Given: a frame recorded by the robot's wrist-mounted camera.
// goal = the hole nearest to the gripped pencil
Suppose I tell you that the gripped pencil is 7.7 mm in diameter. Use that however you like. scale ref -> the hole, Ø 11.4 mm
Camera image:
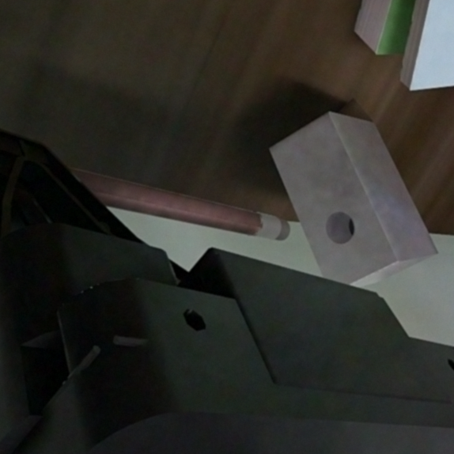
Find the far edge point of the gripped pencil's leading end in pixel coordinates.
x=275, y=231

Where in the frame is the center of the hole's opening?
x=339, y=227

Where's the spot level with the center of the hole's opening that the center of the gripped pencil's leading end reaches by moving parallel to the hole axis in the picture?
x=326, y=227

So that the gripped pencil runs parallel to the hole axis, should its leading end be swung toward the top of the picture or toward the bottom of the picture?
up

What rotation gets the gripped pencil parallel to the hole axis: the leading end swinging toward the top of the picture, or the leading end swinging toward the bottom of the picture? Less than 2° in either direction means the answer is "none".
up

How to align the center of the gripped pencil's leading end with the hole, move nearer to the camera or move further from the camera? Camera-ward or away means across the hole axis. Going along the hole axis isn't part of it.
nearer

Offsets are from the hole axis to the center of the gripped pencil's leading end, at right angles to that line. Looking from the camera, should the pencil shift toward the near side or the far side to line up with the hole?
Near side

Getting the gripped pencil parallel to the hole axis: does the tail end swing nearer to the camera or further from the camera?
nearer

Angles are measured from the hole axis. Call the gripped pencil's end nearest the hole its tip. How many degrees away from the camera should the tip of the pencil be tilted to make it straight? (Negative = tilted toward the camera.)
7.9°

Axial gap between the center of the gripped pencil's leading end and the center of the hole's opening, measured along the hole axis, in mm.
31.6 mm

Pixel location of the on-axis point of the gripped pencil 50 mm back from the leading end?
x=170, y=205

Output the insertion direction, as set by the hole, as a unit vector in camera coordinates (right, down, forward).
[0.53, 0.14, 0.84]

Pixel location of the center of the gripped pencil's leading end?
x=283, y=230

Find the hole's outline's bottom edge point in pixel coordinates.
x=341, y=244

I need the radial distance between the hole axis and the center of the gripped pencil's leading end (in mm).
5.2 mm
